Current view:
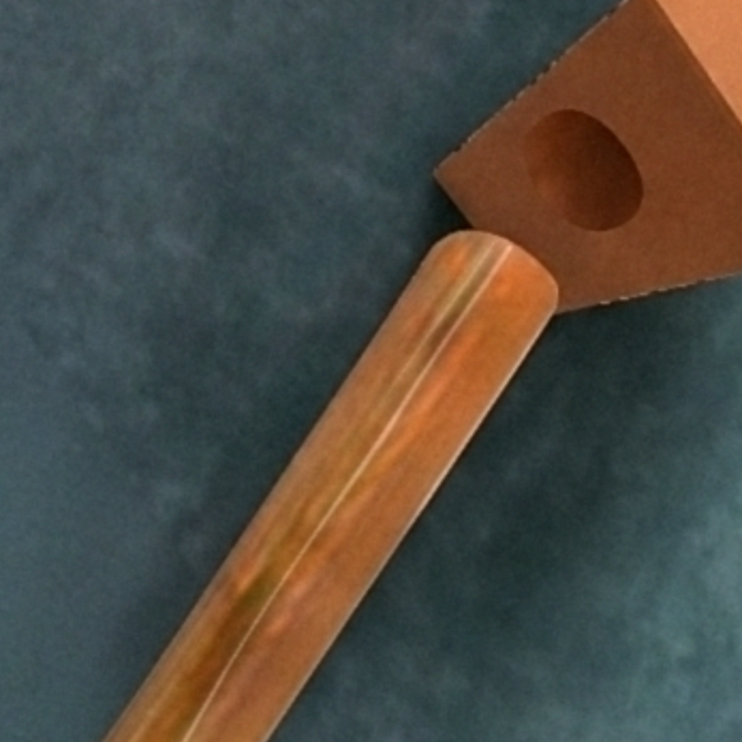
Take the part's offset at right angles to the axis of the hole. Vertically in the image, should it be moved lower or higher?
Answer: Higher

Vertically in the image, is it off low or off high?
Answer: Low

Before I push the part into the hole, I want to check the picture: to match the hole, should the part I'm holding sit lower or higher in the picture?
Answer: higher

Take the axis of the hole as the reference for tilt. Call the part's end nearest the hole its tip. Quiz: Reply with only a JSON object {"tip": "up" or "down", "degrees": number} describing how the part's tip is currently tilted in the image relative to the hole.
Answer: {"tip": "up", "degrees": 15}

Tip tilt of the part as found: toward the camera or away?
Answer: As found, the tip is tilted 3° away from the camera.

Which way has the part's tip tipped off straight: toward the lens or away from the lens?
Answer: Away from the lens, by 3°.

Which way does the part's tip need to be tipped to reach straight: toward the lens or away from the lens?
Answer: Toward the lens, by 3°.

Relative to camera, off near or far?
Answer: Near
